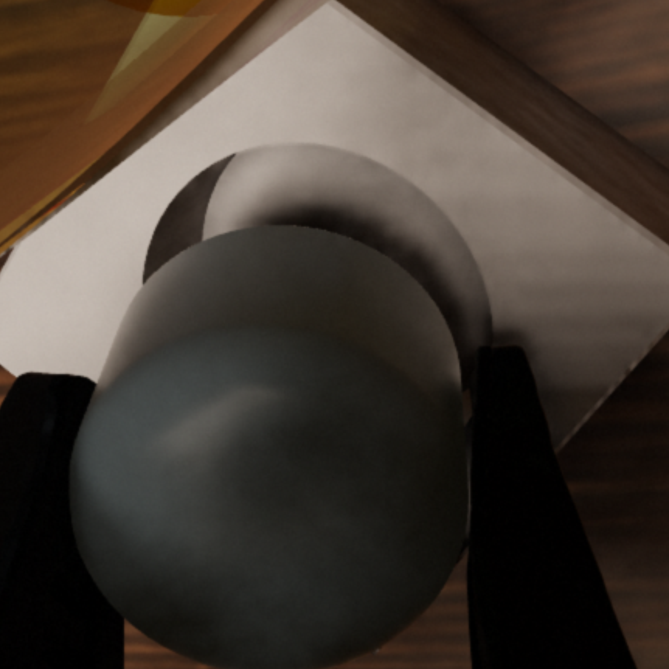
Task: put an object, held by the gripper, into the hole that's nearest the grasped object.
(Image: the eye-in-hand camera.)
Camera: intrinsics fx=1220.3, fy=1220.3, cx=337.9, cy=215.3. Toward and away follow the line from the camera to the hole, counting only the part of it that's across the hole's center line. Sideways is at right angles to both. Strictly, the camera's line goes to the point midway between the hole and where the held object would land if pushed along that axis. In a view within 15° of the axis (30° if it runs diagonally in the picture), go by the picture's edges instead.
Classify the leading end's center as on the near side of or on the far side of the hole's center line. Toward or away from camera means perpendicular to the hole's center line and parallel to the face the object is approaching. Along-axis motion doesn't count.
Far side
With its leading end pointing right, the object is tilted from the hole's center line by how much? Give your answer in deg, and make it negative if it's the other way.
-15
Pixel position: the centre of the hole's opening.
[310, 321]
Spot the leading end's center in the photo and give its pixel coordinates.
[285, 385]
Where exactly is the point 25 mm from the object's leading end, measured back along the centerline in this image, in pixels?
[261, 546]
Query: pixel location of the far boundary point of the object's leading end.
[192, 503]
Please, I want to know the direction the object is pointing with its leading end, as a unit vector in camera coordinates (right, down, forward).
[0.04, -0.38, 0.93]
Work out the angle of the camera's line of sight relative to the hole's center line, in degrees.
29°
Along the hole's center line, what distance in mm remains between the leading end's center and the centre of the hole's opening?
5.9 mm
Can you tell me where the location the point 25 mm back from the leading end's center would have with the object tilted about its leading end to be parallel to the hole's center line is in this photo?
[178, 519]
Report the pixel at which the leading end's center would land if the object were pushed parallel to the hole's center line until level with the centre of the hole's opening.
[304, 360]
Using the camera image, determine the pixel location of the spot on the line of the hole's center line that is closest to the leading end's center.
[290, 344]
